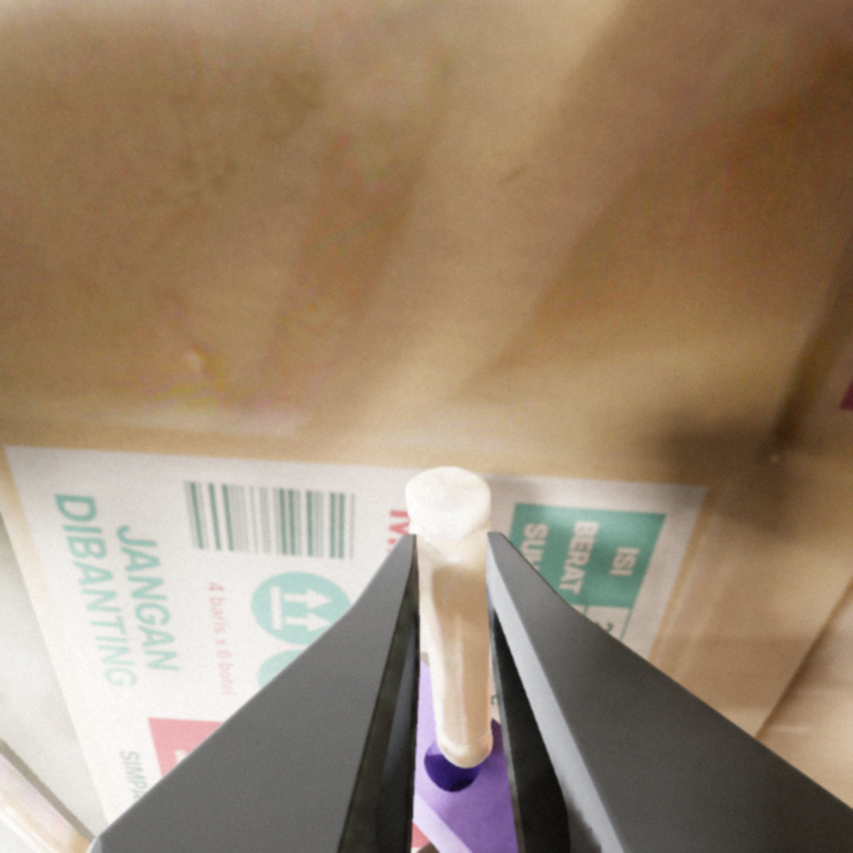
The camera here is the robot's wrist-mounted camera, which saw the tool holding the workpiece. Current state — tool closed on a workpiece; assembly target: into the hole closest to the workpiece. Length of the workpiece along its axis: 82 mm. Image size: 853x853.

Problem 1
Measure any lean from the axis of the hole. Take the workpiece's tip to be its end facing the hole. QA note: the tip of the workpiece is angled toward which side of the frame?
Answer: Left
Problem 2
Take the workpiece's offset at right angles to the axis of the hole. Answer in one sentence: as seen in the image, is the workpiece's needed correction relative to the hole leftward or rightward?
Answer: Its needed correction is leftward.
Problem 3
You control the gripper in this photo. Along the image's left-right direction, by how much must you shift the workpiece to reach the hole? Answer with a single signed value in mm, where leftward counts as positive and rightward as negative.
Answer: +4.5 mm
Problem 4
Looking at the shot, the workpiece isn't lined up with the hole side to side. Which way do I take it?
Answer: Left
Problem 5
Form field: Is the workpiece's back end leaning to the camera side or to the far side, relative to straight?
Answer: The back end leans 2° to the camera side.
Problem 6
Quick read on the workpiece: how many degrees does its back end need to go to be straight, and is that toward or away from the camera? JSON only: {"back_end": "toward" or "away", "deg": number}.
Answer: {"back_end": "away", "deg": 2}
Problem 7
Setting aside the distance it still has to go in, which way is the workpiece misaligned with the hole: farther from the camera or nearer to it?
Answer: Farther
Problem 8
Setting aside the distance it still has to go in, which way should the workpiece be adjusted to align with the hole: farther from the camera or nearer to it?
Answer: Nearer
